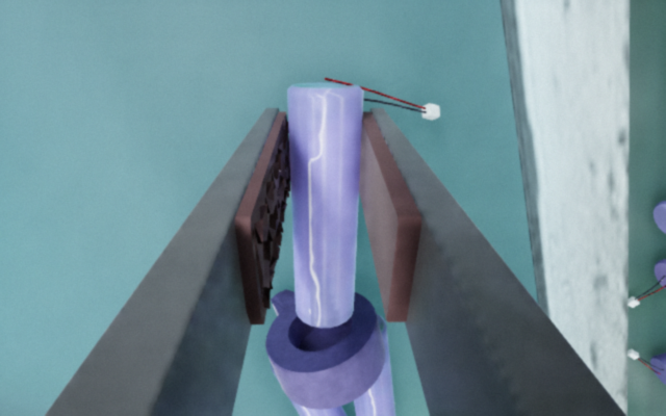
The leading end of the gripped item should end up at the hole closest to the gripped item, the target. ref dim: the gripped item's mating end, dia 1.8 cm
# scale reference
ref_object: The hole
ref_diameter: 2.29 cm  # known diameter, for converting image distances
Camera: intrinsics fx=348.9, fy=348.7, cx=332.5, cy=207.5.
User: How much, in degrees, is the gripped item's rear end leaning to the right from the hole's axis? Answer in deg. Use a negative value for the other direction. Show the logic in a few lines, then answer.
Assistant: Leading end at (324, 309)
50 mm back along its center line: (325, 155)
If it were straight, that would be at (275, 160)
The difference has a component of 48.2 px to the right
At about 3.86 px/mm, that's 48.2 / 3.86 = 12.5 mm
Its rear end leans asin(12.5 / 50) = 14° that way, so its leading end points to the left
=> 14
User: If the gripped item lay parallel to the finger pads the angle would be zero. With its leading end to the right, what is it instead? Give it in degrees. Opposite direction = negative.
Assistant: -1
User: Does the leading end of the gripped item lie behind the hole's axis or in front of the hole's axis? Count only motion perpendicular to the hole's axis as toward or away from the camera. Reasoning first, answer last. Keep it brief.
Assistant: Leading end at (324, 309), hole at (320, 325)
Gap along the axis ≈ 11.3 mm
Pushed straight in, it lands at (333, 336)
Its miss has a component of 15.4 px toward the viewer
Scale that way ≈ 2.05 px/mm
Offset = 15.4 / 2.05 = 7.5 mm
=> in front
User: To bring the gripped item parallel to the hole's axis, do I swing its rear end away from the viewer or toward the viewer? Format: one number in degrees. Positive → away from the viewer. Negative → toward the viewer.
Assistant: 4
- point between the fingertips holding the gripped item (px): (324, 146)
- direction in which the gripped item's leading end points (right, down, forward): [-0.02, 0.92, 0.40]
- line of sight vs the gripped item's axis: 50°
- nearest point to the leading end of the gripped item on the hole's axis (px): (311, 299)
